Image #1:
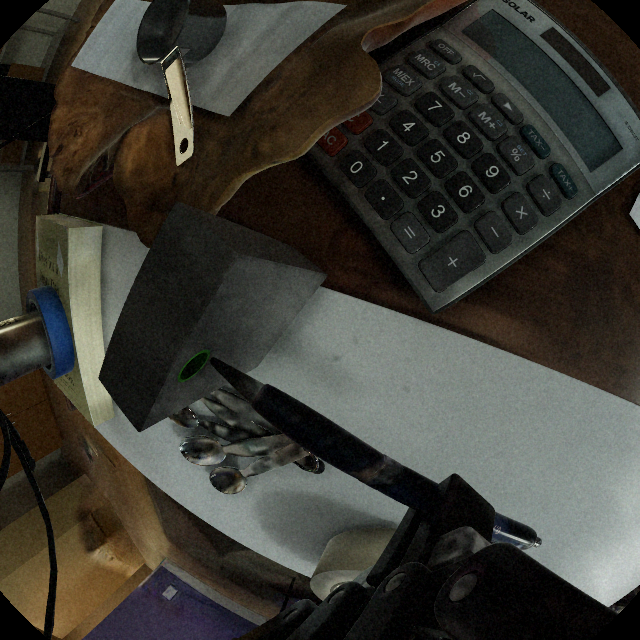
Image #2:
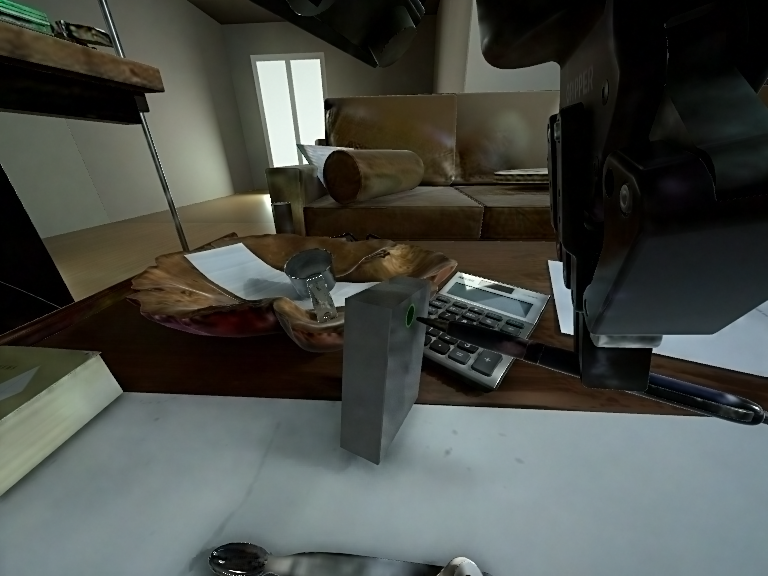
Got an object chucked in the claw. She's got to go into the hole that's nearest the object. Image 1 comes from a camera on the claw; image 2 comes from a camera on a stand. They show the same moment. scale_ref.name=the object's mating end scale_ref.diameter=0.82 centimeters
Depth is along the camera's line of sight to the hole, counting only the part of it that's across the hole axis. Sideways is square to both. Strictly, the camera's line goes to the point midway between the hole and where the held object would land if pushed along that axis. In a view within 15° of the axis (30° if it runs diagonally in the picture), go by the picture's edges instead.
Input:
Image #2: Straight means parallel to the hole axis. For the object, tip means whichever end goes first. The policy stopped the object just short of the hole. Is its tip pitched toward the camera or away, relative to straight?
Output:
Its tip is pitched toward the camera.
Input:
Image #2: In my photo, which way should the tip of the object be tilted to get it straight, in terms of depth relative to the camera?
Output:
Away from the camera
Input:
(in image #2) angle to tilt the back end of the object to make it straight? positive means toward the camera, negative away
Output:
+6.7°
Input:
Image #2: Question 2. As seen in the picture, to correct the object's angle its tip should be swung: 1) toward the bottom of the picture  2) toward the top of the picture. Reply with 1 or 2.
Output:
1
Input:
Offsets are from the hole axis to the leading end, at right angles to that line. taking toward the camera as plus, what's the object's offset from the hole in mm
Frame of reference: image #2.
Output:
-5 mm
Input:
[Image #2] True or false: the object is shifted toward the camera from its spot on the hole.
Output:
False
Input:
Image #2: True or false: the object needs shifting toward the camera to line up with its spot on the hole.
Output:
True
